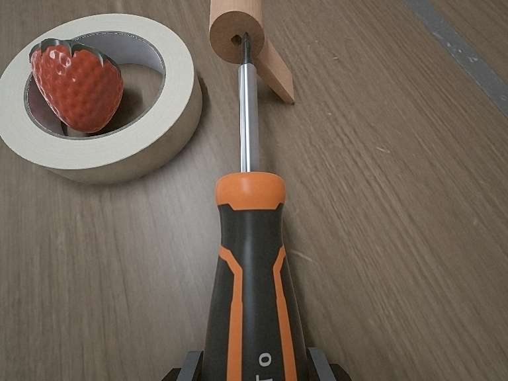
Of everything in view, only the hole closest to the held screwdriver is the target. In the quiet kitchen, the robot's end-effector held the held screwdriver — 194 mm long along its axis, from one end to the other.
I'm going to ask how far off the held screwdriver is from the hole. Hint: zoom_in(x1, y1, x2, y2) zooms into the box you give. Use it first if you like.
zoom_in(180, 0, 290, 110)
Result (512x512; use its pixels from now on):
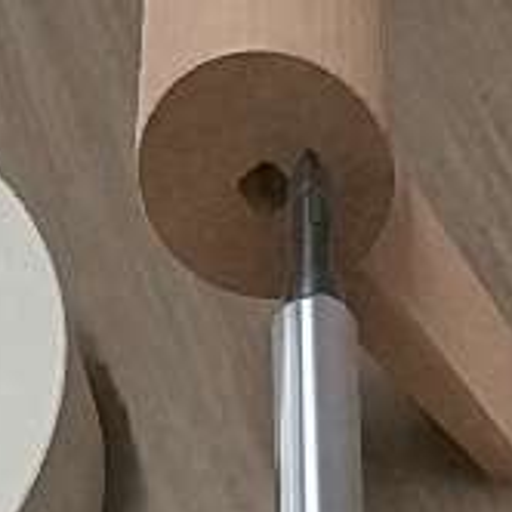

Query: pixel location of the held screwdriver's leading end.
[310, 153]

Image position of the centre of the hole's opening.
[266, 189]

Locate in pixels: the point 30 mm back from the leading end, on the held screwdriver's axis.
[316, 421]

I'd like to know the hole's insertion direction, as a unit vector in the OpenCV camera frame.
[-0.02, -0.95, 0.32]

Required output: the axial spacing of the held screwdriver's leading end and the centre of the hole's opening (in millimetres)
1.2 mm

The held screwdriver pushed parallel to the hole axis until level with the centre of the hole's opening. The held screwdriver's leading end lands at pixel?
[309, 145]

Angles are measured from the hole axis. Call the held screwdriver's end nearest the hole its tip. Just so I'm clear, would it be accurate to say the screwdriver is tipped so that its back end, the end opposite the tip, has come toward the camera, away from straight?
No

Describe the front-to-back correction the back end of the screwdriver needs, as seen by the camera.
Leaning toward the camera

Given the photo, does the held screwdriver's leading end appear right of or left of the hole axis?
right

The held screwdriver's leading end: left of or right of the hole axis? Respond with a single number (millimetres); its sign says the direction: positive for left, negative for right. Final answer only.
-4.6

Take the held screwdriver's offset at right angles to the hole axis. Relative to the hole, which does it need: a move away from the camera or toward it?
away

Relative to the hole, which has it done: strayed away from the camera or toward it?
toward
